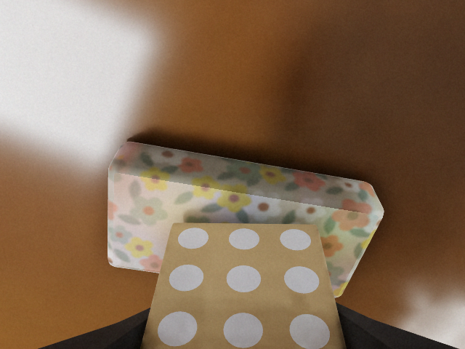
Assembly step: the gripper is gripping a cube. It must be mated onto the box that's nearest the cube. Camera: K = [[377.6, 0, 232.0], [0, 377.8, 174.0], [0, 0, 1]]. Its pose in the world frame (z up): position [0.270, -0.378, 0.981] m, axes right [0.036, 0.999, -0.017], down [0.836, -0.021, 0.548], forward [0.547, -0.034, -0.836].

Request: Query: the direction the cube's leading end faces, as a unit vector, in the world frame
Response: [0.00, 0.02, -1.00]
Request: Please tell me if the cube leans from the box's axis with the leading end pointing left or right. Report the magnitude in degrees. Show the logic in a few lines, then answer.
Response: Leading end at x=243, y=272
30 mm back along its center line: x=243, y=338
If it were straight, that would be at x=244, y=338
The difference has a component of 1.3 px left
At about 2.89 px/mm, that's 1.3 / 2.89 = 0.4 mm
Its rear end leans asin(0.4 / 30) = 1° that way, so its leading end points right
So: 1° right
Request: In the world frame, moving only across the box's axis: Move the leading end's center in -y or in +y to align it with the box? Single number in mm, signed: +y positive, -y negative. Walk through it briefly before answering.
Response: Move right ≈ -2.2 mm, along [0.02, 1.00, 0.00]
Move away from the camera ≈ -12.7 mm, along [1.00, -0.02, 0.00]
y: -2.2 × 1.0 + -12.7 × -0.02 = -1.9 mm
So: -1.9
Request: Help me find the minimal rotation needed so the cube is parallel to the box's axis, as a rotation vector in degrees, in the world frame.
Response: [-1, 0, 0]
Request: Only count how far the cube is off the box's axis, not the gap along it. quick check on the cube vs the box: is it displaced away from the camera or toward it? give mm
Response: away from the camera, 12.7 mm
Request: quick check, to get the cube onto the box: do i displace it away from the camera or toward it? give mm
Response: toward the camera, 12.7 mm
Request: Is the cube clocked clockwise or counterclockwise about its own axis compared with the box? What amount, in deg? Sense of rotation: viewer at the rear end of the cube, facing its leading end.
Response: 11° counterclockwise
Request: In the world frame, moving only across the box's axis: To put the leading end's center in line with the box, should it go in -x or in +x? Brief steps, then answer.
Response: Move right ≈ -2.2 mm, along [0.02, 1.00, 0.00]
Move away from the camera ≈ -12.7 mm, along [1.00, -0.02, 0.00]
x: -2.2 × 0.02 + -12.7 × 1.0 = -12.7 mm
So: -x
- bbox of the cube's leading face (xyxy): [171, 220, 317, 315]
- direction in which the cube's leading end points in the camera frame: [0.03, -0.55, 0.84]
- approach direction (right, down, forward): [0.02, -0.55, 0.84]
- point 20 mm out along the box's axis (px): x=238, y=280
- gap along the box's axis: 4.7 mm
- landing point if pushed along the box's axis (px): x=243, y=263
